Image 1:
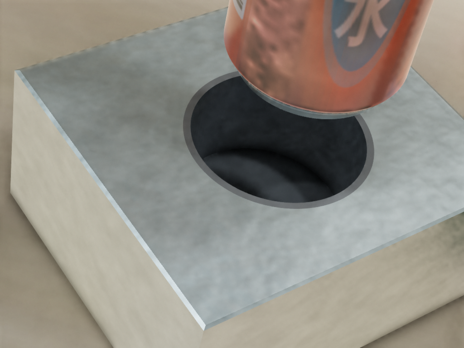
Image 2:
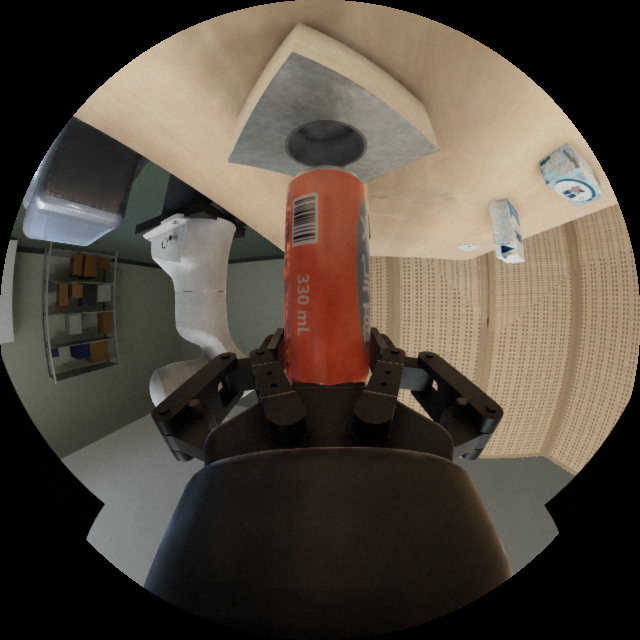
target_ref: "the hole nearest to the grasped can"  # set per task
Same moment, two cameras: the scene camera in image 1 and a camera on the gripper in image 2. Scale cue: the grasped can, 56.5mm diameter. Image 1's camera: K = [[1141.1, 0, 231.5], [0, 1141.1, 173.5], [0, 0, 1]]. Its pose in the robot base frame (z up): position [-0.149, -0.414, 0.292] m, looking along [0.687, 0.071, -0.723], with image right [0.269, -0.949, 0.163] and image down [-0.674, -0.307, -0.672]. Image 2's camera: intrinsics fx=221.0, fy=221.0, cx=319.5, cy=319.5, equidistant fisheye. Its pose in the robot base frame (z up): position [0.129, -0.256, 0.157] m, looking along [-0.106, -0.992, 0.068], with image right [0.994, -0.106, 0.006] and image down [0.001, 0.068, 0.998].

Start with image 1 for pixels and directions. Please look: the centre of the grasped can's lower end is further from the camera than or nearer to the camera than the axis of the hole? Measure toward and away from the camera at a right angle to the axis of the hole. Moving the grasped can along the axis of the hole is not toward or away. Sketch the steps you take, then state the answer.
Image 1: leading end at (311, 64), hole at (279, 134)
Image 2: leading end at (326, 183), hole at (326, 147)
Let g be the gap along the axis, d the offset away from image 1's camera, and s the offset to the right in image 1
s ≈ 3.8 mm
In image 1 it looks 23.2 mm out along the axis: 0.72 g + 0.69 d = 23.2
In image 2 it looks -0.5 mm across the axis (right is positive): 0.99 d + 0.12 s = -0.5
Solving: g = 33.1 mm, d = -1.0 mm
So: nearer

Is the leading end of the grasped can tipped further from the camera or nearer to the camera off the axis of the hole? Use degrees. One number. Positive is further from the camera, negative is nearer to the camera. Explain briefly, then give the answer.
If it were straight, the grasped can would be seen about 50° from end-on
It's seen about 50° from end-on
Its rear end leans 50 - 50 = 0°
So: 0
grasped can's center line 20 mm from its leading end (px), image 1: (325, 13)
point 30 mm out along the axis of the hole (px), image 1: (298, 66)
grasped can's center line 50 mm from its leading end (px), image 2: (327, 246)
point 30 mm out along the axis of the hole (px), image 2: (326, 177)
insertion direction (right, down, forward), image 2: [-0.01, -1.00, -0.07]
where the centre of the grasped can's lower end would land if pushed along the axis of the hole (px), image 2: (325, 150)
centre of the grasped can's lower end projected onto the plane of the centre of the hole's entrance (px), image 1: (290, 140)

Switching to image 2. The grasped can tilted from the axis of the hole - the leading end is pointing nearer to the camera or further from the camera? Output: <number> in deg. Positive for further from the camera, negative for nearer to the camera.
1

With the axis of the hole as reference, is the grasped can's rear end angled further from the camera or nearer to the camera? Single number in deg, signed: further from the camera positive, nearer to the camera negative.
-1
